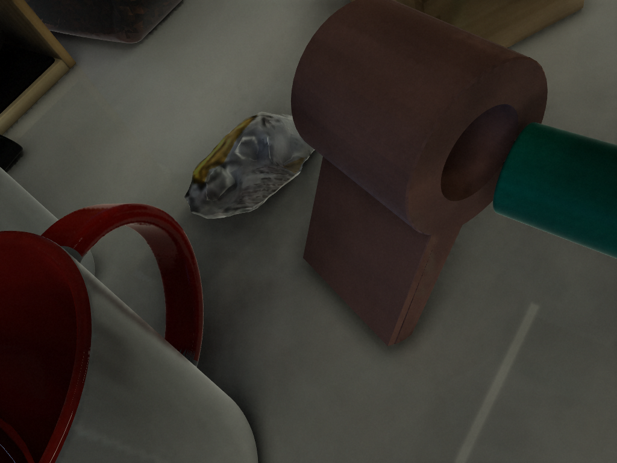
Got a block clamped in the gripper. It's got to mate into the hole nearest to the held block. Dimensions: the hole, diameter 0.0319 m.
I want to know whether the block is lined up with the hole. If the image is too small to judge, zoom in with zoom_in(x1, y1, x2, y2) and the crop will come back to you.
zoom_in(317, 30, 617, 330)
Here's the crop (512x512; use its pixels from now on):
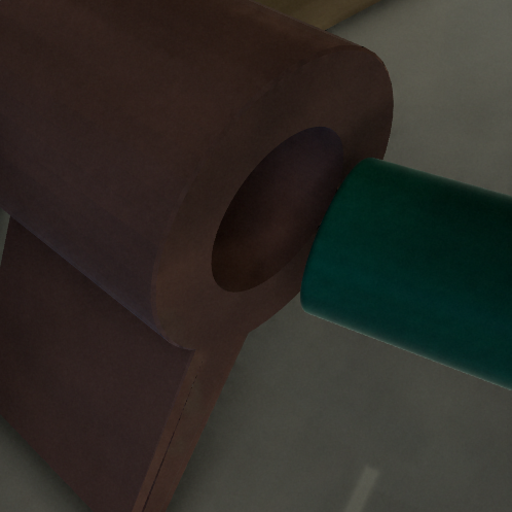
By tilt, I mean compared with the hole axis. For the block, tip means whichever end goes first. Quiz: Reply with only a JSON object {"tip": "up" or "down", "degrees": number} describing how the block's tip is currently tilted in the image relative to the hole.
{"tip": "down", "degrees": 12}
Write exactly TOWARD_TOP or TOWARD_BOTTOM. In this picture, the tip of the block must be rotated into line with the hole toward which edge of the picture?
TOWARD_TOP
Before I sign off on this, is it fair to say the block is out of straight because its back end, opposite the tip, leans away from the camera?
Yes
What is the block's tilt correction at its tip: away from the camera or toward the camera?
The tip needs 11° away from the camera.
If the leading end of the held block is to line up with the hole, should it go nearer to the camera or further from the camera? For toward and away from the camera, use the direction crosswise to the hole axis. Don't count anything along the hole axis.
nearer
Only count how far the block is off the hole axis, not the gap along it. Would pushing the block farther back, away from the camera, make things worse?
Yes
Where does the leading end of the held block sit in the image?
(334, 235)
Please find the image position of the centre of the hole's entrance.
(278, 213)
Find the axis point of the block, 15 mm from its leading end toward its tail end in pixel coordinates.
(423, 264)
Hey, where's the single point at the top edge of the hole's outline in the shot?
(334, 131)
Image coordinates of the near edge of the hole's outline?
(238, 189)
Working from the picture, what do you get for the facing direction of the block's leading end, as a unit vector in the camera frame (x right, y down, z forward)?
[-0.78, -0.38, 0.50]
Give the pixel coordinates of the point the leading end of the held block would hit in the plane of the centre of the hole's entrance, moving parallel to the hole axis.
(302, 216)
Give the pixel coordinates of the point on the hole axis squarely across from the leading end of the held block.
(311, 233)
